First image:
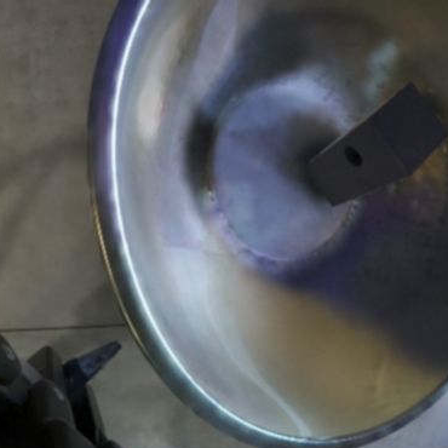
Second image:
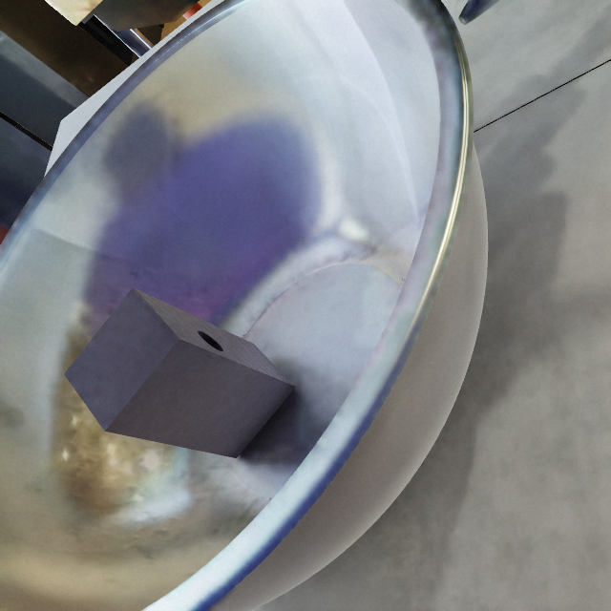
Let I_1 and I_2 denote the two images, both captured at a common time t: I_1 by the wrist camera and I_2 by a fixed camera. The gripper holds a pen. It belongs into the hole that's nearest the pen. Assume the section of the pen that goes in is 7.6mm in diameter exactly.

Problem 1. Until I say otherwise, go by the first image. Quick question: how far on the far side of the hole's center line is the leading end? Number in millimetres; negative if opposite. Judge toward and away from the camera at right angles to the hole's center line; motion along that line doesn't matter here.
-4.0
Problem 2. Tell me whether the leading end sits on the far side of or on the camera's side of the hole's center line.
Camera's side
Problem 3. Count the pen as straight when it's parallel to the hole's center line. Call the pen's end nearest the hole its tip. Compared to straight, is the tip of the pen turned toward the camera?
Yes
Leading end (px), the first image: (120, 343)
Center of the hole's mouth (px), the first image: (353, 156)
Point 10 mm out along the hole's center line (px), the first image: (337, 169)
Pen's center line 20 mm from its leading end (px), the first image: (73, 374)
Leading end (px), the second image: (462, 20)
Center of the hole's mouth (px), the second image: (210, 341)
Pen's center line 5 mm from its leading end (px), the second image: (475, 7)
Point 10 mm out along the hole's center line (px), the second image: (232, 314)
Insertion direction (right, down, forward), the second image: [-0.63, 0.77, 0.08]
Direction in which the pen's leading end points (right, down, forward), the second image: [-0.69, 0.73, 0.02]
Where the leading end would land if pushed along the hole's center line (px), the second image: (204, 339)
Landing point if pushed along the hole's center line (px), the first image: (356, 151)
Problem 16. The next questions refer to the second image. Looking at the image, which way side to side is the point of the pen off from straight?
Left
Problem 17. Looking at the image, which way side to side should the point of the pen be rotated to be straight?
Right
